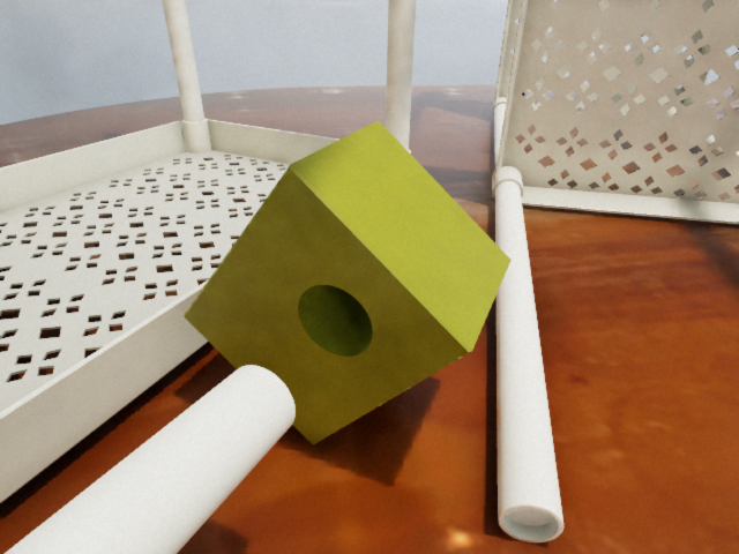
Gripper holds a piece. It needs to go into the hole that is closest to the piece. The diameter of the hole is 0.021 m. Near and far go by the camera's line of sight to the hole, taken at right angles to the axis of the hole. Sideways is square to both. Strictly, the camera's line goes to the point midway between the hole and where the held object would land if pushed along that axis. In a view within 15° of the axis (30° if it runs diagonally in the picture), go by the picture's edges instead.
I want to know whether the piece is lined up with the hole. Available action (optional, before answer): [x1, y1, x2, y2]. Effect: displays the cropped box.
[130, 104, 580, 554]
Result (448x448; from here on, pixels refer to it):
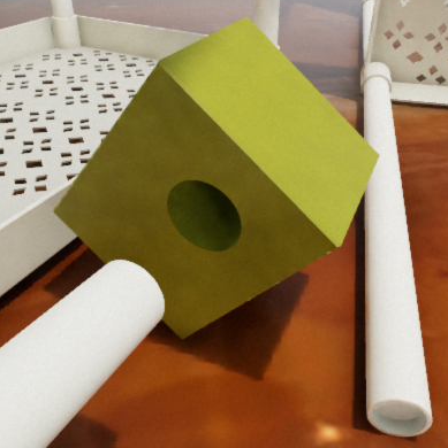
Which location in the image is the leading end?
(132, 293)
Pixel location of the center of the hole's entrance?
(203, 216)
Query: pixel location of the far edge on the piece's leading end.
(115, 311)
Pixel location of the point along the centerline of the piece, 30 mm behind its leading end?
(11, 406)
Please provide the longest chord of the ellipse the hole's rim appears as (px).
84 px
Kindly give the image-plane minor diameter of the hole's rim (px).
59 px
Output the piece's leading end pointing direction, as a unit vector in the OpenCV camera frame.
[0.40, -0.34, 0.85]
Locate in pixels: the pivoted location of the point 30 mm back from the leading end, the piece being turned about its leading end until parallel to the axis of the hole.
(14, 424)
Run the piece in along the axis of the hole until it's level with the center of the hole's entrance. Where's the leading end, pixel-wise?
(201, 216)
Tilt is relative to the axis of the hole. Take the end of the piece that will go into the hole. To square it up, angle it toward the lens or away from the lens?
Toward the lens
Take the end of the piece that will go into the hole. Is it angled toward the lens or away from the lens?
Away from the lens
